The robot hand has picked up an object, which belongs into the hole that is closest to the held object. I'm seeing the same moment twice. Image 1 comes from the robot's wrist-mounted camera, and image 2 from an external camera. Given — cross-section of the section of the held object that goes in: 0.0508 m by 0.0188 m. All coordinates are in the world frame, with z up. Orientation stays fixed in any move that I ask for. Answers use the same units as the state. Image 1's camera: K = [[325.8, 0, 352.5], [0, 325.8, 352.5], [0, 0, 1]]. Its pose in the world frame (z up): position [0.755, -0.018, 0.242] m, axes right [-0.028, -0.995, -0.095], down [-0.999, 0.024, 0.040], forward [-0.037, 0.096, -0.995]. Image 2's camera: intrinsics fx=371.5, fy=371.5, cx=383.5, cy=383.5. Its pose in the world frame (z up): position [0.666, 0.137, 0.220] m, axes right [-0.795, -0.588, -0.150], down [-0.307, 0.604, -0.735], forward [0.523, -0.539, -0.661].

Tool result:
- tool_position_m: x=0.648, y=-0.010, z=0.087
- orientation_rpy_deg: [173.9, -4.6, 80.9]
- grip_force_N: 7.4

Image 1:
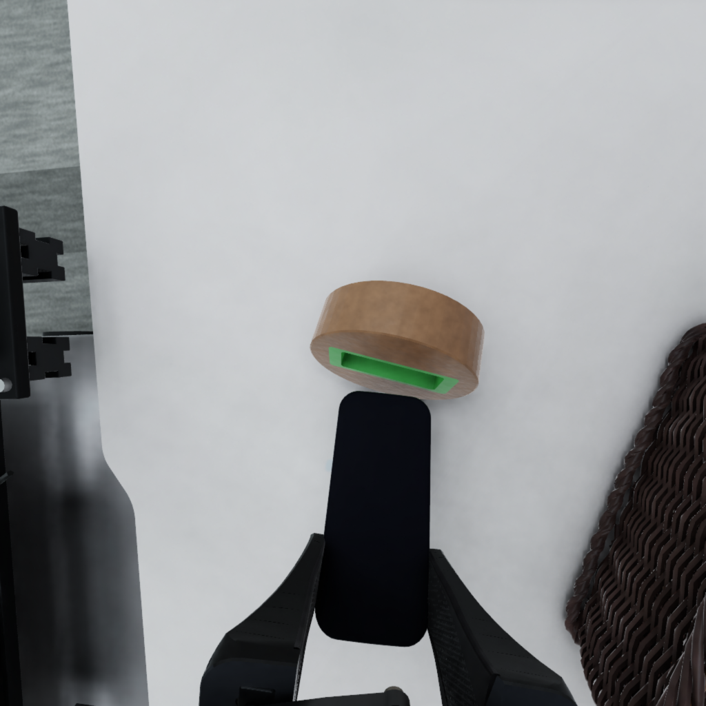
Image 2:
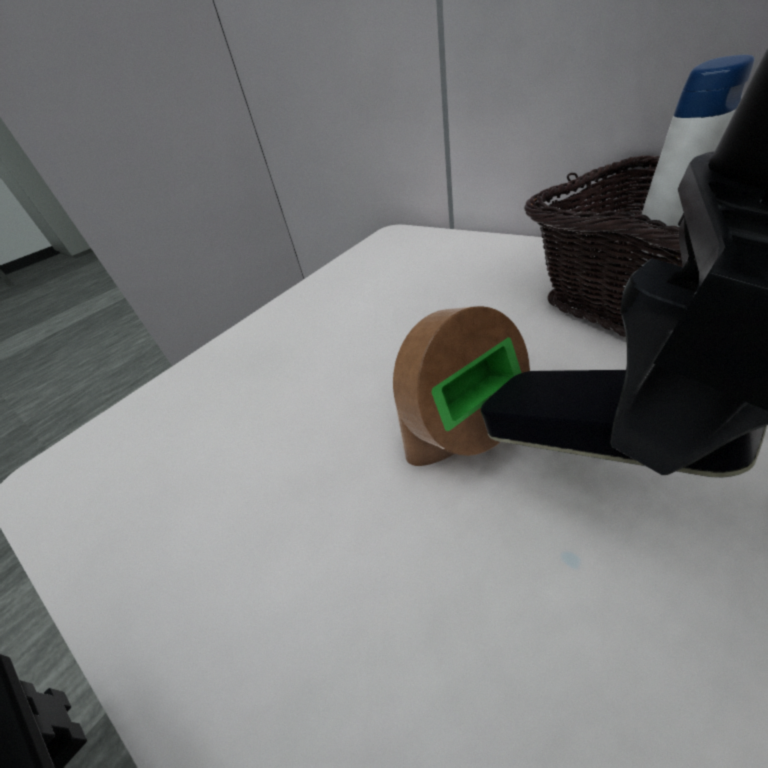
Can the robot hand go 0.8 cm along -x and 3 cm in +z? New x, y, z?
x=0.640, y=-0.010, z=0.117
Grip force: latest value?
7.4 N
